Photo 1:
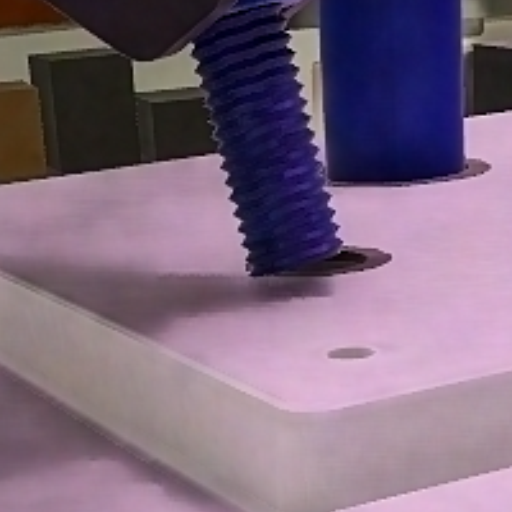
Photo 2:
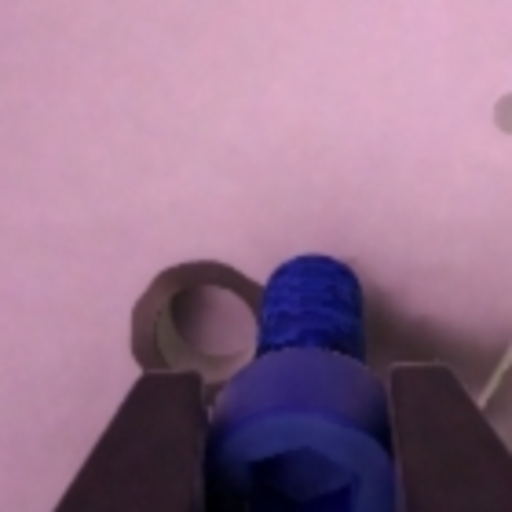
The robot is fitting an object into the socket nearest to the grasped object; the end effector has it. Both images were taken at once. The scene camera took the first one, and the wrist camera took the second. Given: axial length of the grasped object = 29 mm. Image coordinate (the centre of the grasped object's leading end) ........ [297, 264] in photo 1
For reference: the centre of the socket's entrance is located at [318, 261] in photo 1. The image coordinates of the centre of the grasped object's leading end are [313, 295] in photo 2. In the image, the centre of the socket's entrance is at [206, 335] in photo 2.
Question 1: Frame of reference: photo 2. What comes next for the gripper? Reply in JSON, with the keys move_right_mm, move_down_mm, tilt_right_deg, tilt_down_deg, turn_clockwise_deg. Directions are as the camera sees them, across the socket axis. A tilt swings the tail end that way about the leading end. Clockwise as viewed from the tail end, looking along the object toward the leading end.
{"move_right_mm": -9.2, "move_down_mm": 3.8, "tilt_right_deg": 1, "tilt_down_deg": -14, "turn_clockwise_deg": 0}
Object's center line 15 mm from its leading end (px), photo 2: [304, 387]
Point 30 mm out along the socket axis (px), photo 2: [149, 457]
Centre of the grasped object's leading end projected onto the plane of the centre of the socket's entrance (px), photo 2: [314, 291]
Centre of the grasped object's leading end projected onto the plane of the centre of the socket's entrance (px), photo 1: [299, 286]
